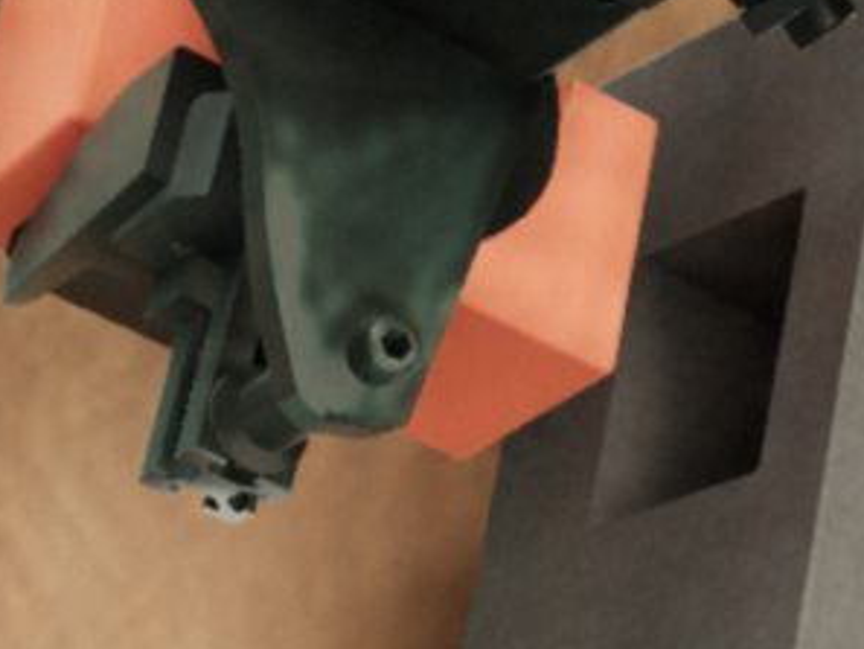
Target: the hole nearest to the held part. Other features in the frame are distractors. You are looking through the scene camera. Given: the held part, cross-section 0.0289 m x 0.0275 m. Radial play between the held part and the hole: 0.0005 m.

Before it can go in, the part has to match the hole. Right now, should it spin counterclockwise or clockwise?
clockwise
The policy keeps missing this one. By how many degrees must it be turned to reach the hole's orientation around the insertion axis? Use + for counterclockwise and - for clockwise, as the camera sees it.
-5.9°
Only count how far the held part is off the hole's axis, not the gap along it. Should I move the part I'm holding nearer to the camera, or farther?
I should move it nearer.
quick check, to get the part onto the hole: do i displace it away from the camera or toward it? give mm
toward the camera, 11 mm
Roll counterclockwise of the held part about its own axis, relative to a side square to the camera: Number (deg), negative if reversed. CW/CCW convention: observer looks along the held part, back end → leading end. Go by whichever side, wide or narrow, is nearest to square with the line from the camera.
33.4
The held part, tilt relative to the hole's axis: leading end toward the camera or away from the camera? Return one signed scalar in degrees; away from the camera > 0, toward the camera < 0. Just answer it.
-3.1
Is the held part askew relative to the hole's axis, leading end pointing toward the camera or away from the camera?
toward
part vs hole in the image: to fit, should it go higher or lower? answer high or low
low
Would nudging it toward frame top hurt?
Yes
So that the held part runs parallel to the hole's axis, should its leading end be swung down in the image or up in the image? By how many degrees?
up, 1.7 deg
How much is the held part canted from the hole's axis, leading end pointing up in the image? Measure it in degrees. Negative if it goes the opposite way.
-1.7
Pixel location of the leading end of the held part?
(561, 293)
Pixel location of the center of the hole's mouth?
(695, 361)
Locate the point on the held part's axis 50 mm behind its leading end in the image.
(127, 85)
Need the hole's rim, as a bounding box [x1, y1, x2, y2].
[586, 185, 807, 530]
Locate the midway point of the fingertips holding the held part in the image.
(123, 164)
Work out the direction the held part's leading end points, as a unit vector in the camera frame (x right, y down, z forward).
[0.85, 0.38, 0.37]
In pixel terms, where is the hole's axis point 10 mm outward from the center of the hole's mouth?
(612, 324)
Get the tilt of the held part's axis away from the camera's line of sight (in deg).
65.6 deg
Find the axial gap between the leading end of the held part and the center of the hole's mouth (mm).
11 mm
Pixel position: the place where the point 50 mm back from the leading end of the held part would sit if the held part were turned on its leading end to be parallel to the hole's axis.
(129, 103)
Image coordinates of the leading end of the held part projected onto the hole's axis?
(608, 322)
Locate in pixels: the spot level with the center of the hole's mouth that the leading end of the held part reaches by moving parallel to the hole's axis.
(646, 331)
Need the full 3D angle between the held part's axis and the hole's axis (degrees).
3.5 deg
